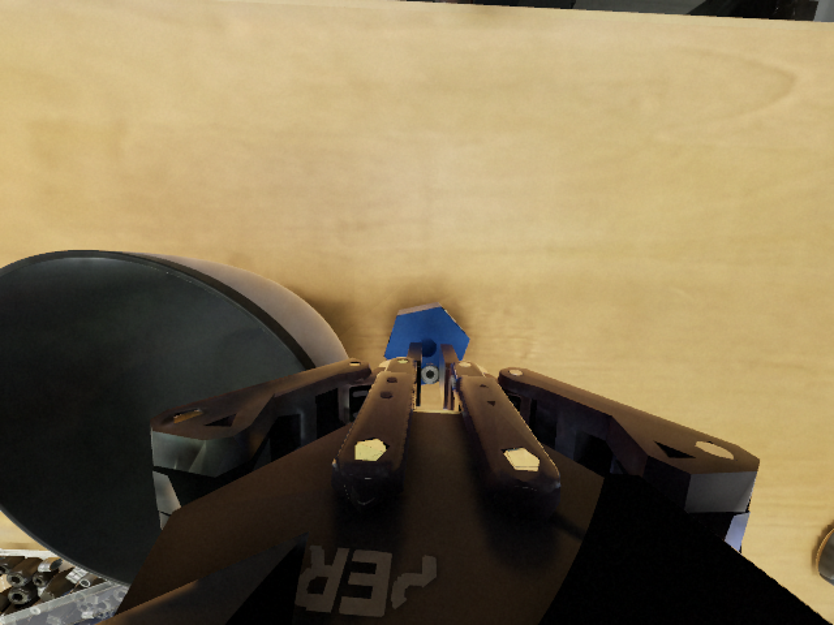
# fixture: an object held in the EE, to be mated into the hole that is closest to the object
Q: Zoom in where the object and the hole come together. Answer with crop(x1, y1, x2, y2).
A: crop(330, 290, 470, 430)
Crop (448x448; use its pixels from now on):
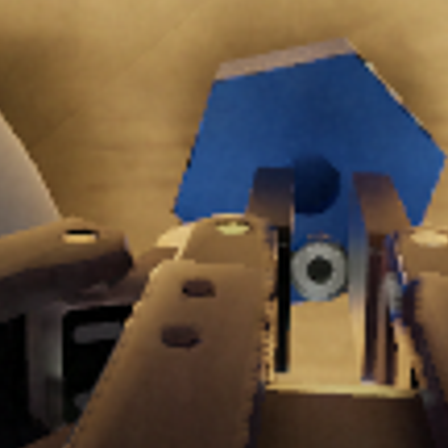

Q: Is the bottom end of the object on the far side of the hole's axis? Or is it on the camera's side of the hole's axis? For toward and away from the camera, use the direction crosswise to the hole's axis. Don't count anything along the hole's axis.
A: far side

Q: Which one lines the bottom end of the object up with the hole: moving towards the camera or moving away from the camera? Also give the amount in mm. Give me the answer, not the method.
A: 10 mm towards

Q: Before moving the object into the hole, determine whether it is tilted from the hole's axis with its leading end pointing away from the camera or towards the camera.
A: away

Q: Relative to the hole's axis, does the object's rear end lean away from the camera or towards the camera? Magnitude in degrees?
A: 14.3° towards

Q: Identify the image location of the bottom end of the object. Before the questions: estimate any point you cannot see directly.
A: (319, 261)

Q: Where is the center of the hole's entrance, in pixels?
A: (308, 185)

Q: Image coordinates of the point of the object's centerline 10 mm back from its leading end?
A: (320, 271)

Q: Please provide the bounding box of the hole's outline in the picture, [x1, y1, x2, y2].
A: [277, 154, 340, 215]

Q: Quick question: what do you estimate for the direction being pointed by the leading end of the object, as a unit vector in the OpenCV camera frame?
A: [0.03, 0.07, 1.00]

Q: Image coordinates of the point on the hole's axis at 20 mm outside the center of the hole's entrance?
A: (313, 220)

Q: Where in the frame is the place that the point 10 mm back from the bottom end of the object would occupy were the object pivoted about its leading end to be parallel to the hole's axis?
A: (322, 285)

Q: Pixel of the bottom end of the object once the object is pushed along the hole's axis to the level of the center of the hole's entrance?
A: (314, 229)
